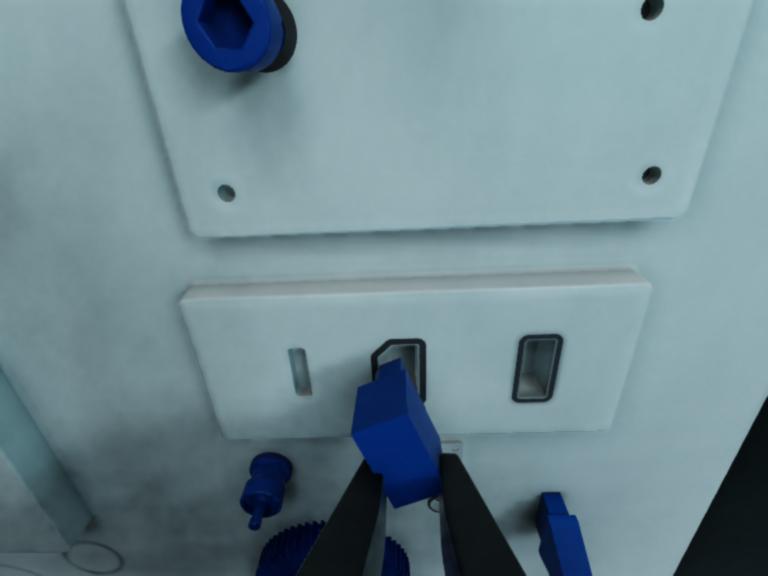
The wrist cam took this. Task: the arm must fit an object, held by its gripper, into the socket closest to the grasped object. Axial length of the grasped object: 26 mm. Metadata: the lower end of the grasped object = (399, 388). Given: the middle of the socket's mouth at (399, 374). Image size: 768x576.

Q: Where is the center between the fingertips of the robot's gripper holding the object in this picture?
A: (417, 460)
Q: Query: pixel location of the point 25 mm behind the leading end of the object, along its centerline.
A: (400, 459)
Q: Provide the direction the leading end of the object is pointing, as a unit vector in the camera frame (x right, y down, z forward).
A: [0.02, -0.34, 0.94]
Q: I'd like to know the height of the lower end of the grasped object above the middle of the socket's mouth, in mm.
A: 5.4 mm
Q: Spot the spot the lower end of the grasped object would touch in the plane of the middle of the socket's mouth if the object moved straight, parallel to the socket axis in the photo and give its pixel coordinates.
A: (398, 374)
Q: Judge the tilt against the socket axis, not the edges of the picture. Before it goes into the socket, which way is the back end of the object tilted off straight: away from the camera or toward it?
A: The back end is tilted 8° toward the camera.
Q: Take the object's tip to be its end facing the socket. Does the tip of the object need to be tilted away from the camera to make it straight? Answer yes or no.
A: no
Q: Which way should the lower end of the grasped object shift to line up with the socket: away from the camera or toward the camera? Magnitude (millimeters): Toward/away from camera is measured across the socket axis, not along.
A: Toward, 0.2 mm
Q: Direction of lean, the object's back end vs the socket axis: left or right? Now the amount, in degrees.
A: 0°
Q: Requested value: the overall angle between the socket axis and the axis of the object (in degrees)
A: 8°
